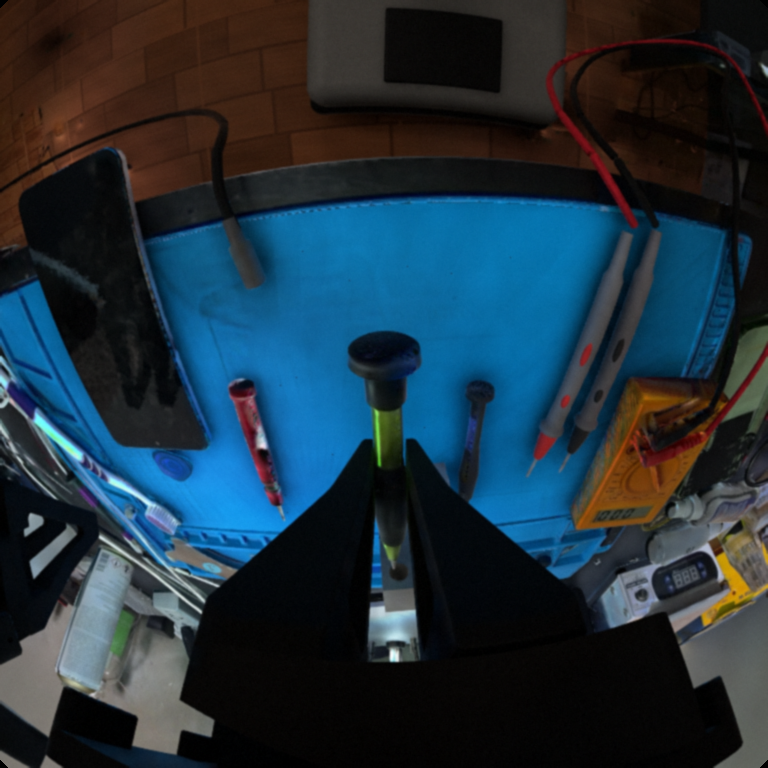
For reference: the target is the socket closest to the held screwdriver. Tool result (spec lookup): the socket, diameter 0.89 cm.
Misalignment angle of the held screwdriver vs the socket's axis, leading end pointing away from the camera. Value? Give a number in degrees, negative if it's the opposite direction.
-1

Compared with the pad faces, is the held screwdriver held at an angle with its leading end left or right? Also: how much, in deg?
Right, 1 degree

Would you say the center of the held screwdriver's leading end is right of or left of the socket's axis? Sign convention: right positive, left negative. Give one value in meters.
-0.0021

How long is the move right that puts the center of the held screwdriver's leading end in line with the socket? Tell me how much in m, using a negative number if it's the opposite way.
0.0021

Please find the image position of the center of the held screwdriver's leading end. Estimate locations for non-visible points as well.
[394, 568]

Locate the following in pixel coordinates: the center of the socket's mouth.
[398, 571]

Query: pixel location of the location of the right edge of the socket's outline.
[408, 571]

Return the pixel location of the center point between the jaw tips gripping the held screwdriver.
[389, 452]

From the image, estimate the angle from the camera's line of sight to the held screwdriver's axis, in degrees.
27 degrees

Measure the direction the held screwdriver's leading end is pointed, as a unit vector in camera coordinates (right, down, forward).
[0.04, 0.82, 0.57]

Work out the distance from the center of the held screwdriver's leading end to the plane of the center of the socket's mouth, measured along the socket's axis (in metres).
0.0032 m

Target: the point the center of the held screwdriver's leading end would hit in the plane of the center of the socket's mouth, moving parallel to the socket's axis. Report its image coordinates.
[394, 571]
